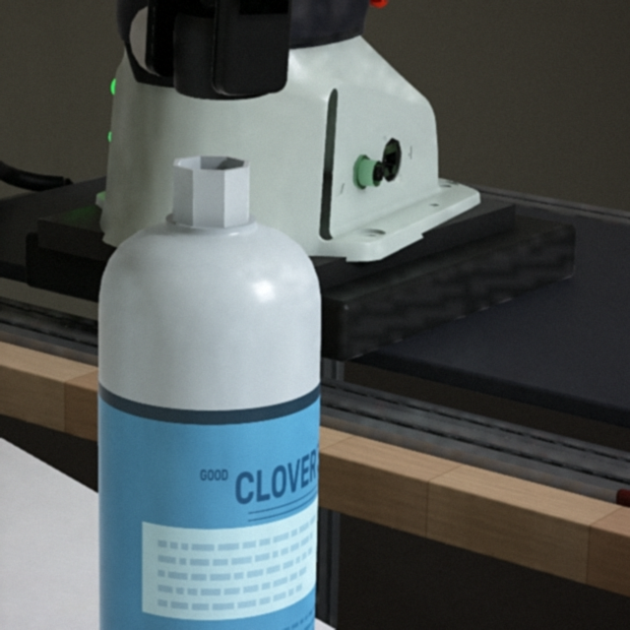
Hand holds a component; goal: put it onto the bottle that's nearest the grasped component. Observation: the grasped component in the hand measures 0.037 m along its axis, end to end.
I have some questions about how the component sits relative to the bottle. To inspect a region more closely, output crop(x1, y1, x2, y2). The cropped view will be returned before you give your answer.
crop(120, 50, 320, 250)
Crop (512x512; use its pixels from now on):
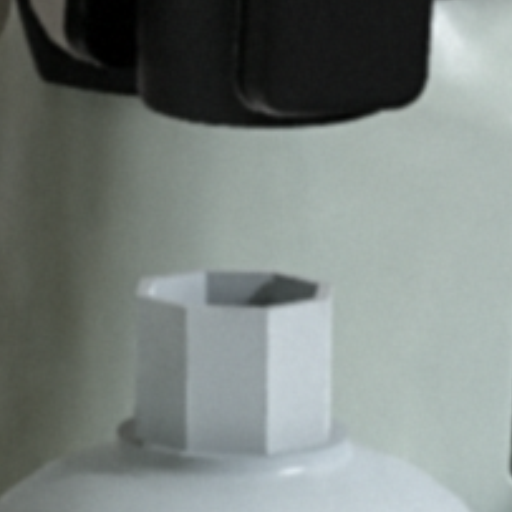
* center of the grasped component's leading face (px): (266, 104)
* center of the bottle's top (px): (234, 289)
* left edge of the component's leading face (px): (138, 104)
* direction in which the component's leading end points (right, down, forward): [-0.01, 0.95, 0.30]
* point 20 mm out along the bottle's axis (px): (235, 108)
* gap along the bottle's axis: 21 mm
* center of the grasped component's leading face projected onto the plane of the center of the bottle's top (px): (264, 296)
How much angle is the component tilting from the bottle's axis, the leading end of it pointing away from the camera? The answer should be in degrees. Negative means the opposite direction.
2
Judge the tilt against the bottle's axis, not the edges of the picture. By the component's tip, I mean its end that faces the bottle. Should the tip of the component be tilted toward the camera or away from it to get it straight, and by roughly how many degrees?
Toward the camera, 2°
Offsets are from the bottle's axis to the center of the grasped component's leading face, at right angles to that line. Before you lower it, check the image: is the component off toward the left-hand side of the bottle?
No
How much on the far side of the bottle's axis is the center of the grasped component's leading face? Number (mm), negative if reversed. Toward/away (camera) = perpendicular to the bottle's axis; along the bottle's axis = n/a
-4
